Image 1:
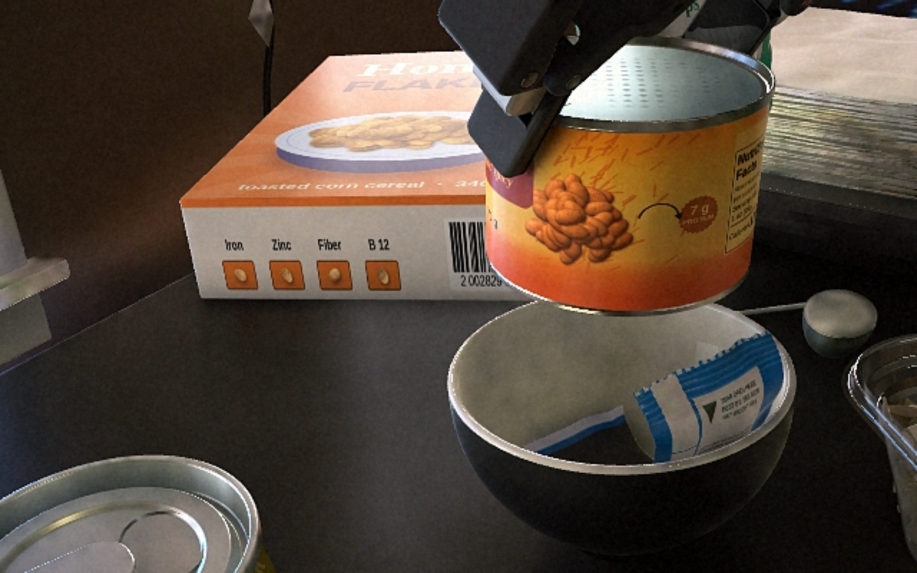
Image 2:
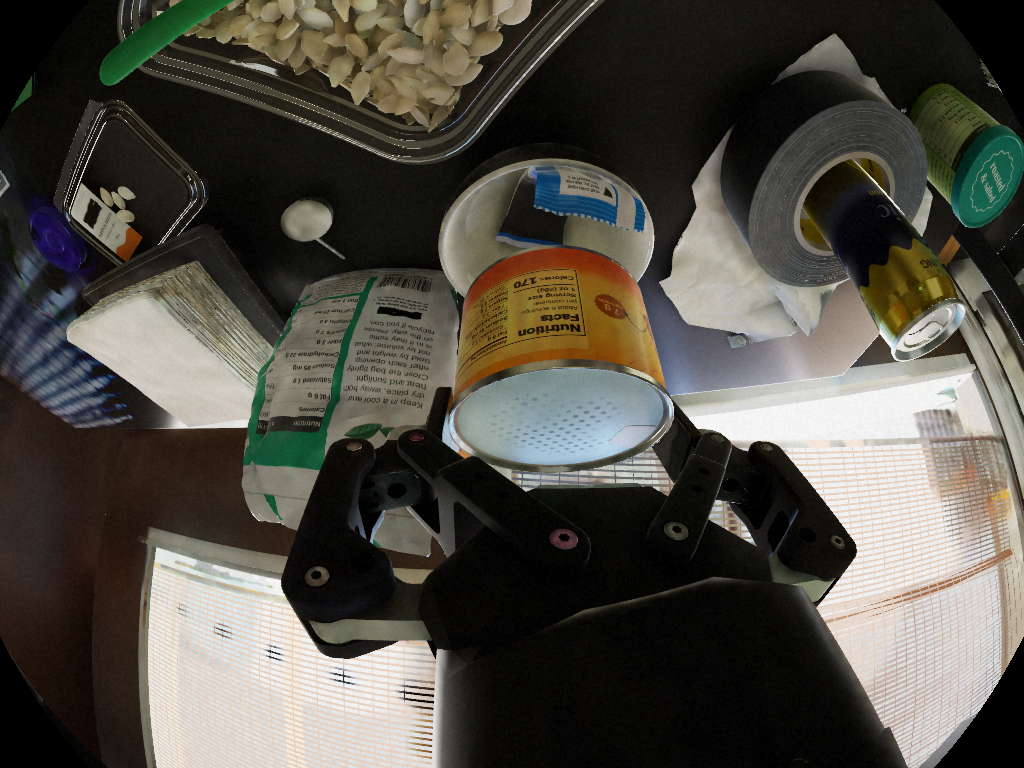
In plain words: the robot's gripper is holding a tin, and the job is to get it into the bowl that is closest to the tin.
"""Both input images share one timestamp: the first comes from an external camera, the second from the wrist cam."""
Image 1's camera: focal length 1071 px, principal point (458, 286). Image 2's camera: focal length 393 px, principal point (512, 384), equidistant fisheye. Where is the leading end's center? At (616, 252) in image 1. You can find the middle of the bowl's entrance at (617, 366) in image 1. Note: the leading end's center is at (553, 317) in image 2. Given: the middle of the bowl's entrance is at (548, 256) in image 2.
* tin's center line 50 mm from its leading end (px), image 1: (624, 103)
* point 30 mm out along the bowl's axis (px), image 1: (615, 287)
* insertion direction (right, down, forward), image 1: [0.08, 0.89, 0.45]
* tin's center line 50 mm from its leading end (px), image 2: (560, 411)
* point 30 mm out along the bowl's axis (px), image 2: (552, 297)
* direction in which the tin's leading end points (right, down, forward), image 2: [0.01, -0.84, 0.55]
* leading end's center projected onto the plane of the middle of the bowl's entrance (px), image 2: (546, 256)
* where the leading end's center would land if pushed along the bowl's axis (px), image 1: (618, 365)
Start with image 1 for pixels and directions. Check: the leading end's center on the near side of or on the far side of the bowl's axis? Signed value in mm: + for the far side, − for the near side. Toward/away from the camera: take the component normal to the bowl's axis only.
0.5
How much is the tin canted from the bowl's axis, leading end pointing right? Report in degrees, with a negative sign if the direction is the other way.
-3.8
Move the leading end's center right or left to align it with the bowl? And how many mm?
left, 0.2 mm
